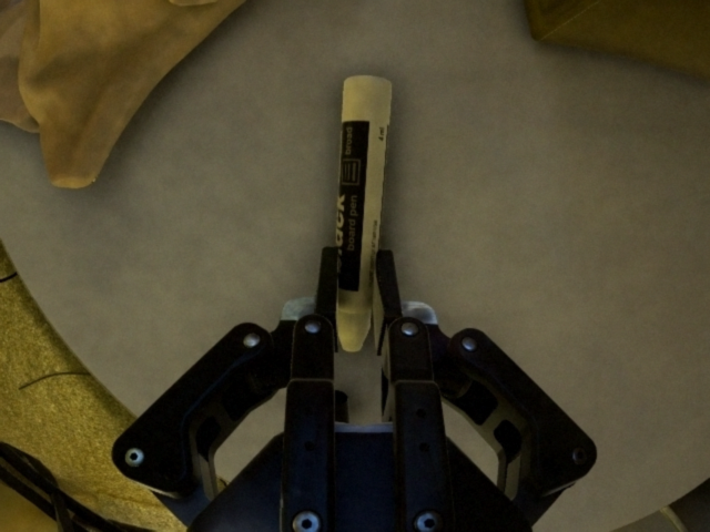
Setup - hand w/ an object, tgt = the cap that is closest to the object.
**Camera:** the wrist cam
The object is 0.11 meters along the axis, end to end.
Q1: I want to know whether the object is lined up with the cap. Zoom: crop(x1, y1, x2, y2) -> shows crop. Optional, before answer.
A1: crop(220, 190, 460, 430)
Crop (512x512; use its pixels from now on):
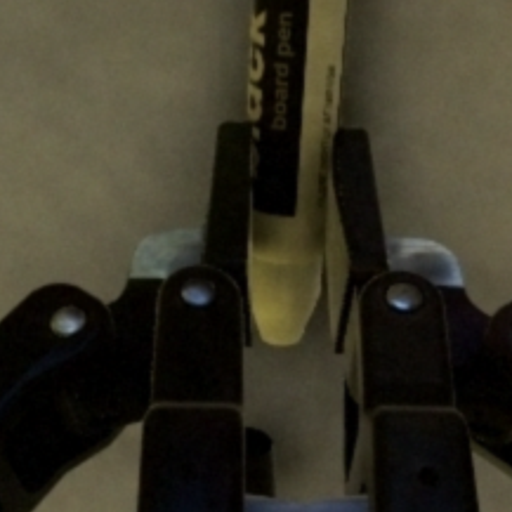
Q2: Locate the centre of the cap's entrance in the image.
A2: (239, 444)
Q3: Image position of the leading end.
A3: (280, 336)
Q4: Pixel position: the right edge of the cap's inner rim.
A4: (272, 445)
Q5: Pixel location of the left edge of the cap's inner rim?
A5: (207, 443)
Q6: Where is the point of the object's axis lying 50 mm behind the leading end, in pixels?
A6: (295, 91)
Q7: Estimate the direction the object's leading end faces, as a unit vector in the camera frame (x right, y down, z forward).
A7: [-0.06, 0.97, 0.24]
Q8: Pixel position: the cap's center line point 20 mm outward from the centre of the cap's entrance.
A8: (239, 366)
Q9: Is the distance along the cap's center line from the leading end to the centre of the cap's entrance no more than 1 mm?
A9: no
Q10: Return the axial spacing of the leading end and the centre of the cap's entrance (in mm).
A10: 28.5 mm
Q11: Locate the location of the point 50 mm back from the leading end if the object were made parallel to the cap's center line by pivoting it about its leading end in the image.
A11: (286, 90)
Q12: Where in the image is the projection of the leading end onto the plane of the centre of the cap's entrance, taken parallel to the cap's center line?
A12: (277, 452)
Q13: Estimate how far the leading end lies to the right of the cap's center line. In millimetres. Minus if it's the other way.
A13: 8.3
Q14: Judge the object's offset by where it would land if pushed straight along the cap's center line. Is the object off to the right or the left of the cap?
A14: It's off to the right.
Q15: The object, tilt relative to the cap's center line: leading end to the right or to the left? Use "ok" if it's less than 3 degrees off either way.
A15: ok
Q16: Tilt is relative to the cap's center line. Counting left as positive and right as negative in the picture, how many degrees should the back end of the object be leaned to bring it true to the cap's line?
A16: 2°
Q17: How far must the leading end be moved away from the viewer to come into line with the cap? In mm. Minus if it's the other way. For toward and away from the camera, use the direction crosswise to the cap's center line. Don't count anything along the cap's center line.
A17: 2.7
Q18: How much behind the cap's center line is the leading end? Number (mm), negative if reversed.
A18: -2.7
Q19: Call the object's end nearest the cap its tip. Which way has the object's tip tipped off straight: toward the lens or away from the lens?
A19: Away from the lens, by 2°.
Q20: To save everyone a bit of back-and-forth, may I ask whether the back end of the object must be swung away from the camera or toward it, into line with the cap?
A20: Away
